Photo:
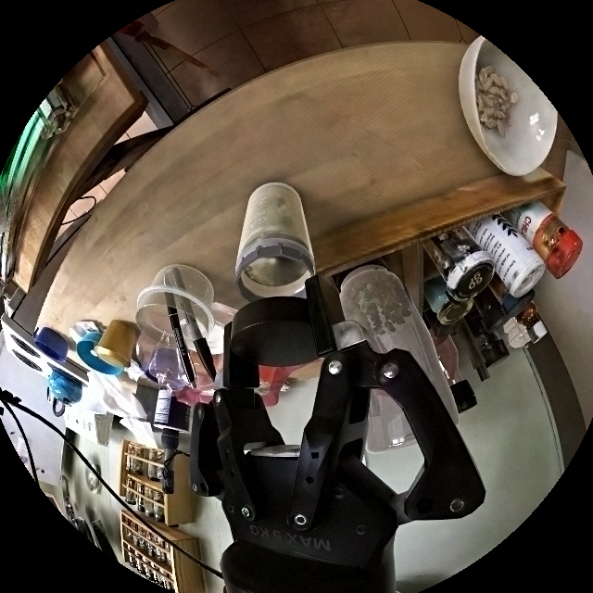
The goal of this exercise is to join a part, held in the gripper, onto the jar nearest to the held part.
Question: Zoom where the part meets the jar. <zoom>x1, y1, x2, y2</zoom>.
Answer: <zoom>200, 230, 380, 410</zoom>
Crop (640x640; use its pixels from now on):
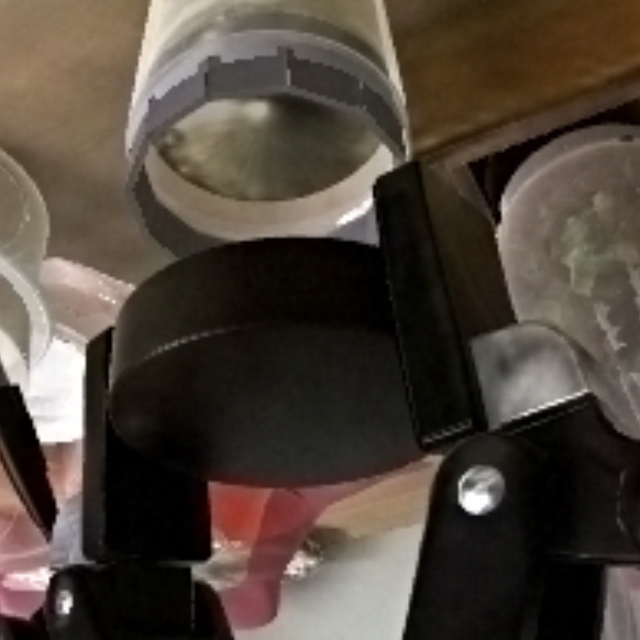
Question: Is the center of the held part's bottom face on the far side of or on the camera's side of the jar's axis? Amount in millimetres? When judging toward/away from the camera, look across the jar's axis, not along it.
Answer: 7 mm to the far side
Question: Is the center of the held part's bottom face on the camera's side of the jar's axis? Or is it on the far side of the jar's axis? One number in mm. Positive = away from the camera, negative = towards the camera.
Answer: 7
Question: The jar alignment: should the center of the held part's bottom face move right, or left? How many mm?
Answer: 2 mm left
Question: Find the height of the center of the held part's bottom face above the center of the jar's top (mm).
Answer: 23
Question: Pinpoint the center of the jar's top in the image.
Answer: (269, 200)
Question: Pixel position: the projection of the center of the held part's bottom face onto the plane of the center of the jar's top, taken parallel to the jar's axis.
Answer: (285, 230)
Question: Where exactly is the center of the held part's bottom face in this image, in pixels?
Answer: (290, 344)
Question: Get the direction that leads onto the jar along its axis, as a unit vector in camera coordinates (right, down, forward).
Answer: [-0.08, -0.74, 0.67]
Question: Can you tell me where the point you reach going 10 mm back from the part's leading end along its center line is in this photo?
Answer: (292, 403)
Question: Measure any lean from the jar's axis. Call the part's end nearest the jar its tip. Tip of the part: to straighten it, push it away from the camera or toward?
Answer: Away
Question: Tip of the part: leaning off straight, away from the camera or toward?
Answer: Toward
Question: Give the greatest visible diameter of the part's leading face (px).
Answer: 351
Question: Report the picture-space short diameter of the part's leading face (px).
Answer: 183
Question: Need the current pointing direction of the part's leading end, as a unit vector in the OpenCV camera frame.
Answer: [-0.06, -0.78, 0.63]
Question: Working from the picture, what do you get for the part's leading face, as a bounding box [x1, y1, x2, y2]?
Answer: [114, 235, 465, 418]
